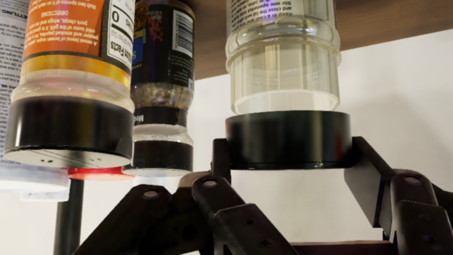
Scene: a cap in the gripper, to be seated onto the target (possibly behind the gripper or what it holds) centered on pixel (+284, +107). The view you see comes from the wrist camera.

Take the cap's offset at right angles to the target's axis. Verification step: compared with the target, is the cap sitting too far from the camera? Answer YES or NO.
NO
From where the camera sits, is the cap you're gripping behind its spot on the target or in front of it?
In front
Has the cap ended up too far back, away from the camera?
No
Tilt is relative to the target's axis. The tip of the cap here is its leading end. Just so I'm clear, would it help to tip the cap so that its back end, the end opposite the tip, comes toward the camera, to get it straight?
Yes
